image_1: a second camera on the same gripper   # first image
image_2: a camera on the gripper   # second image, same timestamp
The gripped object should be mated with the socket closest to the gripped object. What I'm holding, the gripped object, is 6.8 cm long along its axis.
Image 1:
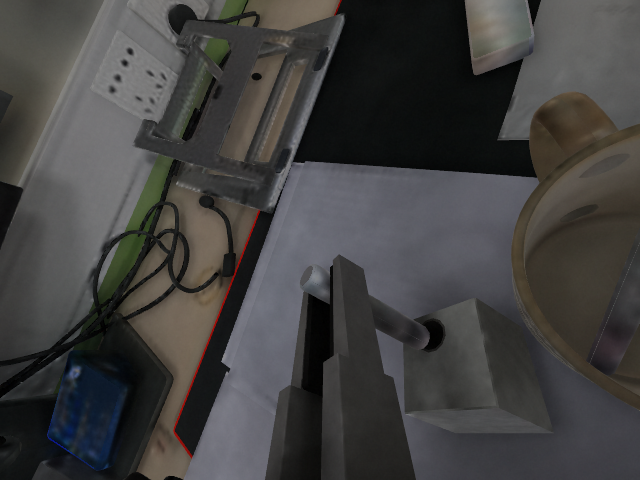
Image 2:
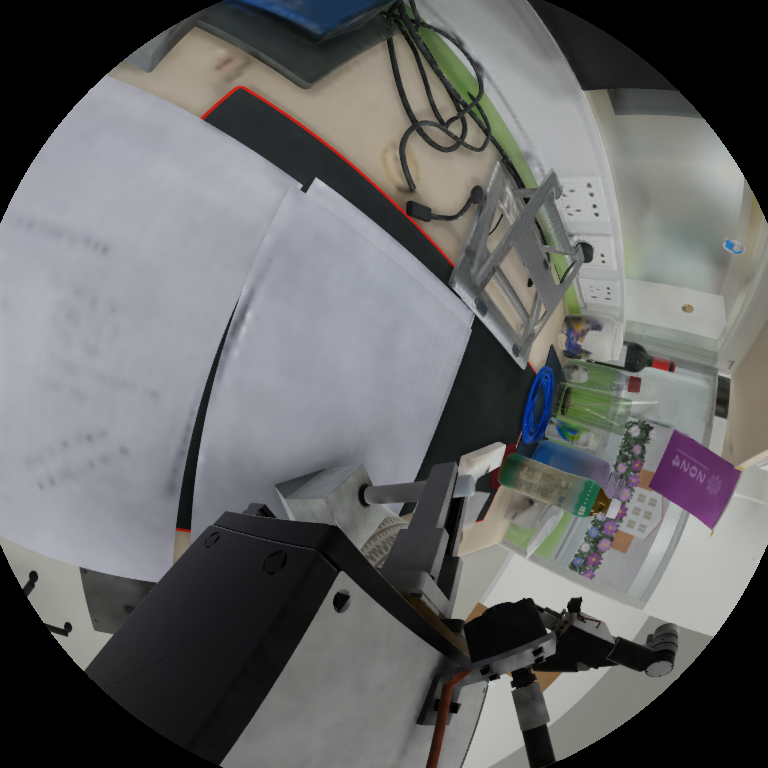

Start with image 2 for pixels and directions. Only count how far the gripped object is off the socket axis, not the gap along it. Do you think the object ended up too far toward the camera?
Yes
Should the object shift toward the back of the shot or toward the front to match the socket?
Toward the back
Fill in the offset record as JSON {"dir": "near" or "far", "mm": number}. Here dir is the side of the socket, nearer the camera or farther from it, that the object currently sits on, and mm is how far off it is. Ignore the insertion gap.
{"dir": "near", "mm": 3.8}
